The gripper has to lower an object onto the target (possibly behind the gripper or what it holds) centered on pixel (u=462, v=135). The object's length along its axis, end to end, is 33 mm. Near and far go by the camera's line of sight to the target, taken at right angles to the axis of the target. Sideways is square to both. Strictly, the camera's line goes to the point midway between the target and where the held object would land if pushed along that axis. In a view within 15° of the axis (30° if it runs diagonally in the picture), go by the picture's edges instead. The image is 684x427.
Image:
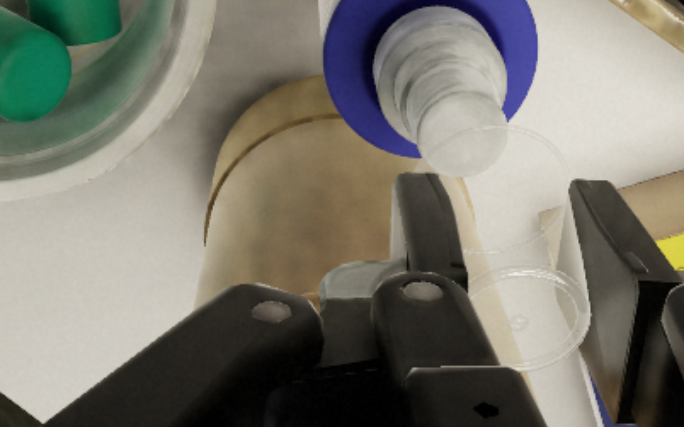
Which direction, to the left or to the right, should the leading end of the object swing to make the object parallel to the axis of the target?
left
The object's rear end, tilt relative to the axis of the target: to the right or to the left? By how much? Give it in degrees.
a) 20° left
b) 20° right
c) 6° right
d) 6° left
d
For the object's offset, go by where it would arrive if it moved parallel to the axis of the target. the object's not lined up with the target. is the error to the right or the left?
to the right
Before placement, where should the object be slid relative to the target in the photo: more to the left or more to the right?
It should be slid more to the left.
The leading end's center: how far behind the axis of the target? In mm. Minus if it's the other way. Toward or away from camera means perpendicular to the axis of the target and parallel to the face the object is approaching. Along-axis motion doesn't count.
2.9
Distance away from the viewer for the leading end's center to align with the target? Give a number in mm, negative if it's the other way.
-2.9
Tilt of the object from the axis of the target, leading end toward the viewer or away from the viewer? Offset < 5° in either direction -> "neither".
toward
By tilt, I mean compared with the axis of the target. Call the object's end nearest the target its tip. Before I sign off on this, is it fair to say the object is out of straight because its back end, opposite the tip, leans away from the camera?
Yes
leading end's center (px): (489, 190)
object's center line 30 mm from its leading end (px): (515, 309)
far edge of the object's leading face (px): (514, 247)
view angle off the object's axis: 37°
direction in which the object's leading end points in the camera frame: [0.02, -0.57, 0.82]
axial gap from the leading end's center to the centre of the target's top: 20.5 mm
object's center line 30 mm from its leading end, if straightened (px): (523, 272)
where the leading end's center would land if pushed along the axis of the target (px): (471, 147)
